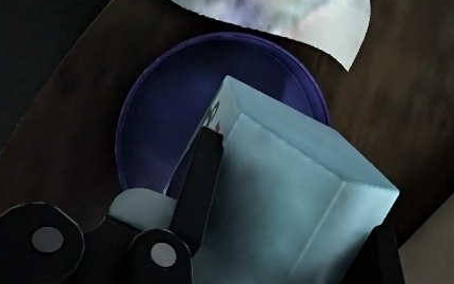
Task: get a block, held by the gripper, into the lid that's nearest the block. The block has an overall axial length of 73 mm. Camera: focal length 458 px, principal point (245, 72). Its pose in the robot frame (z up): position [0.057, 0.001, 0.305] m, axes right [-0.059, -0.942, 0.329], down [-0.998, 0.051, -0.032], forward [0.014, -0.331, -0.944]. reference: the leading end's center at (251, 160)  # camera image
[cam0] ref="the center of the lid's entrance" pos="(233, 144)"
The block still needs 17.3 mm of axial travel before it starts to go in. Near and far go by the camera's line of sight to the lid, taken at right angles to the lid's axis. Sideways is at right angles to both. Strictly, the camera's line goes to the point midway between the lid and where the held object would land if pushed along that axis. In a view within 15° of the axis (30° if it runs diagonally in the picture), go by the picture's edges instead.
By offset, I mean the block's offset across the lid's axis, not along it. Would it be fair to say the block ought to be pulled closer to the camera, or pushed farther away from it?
pulled
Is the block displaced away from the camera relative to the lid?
Yes
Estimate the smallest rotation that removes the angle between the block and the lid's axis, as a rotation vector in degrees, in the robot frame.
[15, 10, 0]
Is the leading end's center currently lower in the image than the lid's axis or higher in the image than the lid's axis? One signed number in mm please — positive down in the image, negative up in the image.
3.2
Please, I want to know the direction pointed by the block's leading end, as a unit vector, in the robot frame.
[0.17, -0.26, -0.95]
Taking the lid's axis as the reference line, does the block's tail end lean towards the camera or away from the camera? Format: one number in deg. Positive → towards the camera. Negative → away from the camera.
9
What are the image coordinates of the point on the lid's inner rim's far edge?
(323, 181)
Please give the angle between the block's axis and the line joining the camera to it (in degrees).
20
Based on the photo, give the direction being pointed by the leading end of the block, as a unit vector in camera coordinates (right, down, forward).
[-0.08, -0.15, 0.99]
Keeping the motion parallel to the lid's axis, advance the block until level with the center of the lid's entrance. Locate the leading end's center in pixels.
(236, 154)
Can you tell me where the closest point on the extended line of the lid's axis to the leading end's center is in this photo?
(247, 149)
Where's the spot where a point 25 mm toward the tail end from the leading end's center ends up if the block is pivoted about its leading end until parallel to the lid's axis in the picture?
(276, 172)
